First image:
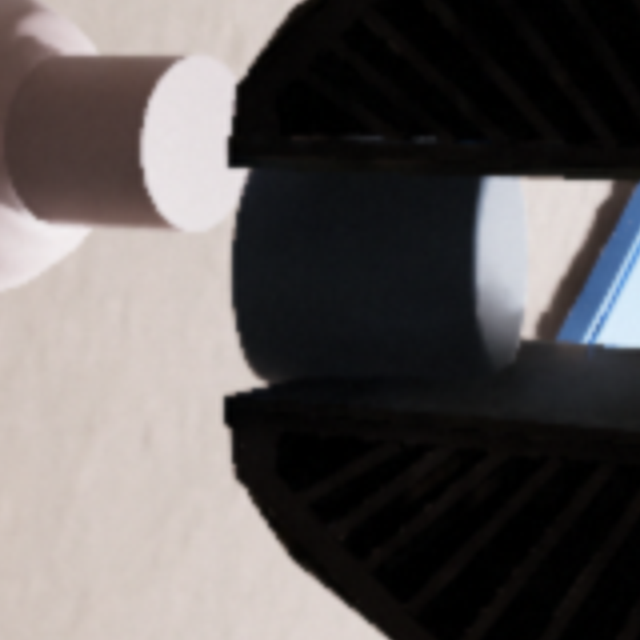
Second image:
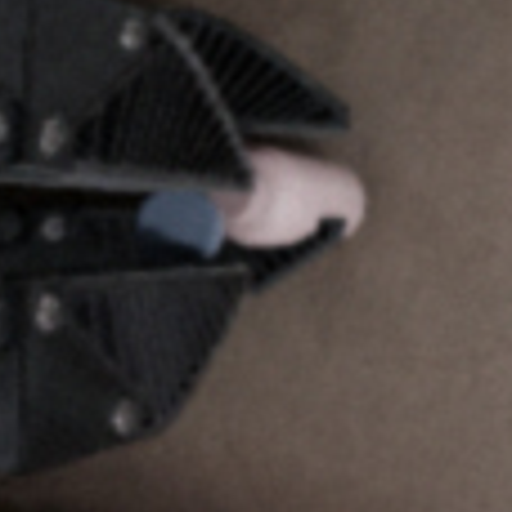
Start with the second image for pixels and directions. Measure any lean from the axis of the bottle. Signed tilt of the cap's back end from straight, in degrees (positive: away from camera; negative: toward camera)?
-17.4°

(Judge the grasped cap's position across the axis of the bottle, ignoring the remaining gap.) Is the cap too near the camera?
No

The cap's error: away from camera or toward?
Away from the camera.

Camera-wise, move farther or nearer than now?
Nearer

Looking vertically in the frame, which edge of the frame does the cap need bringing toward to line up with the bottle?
The top edge
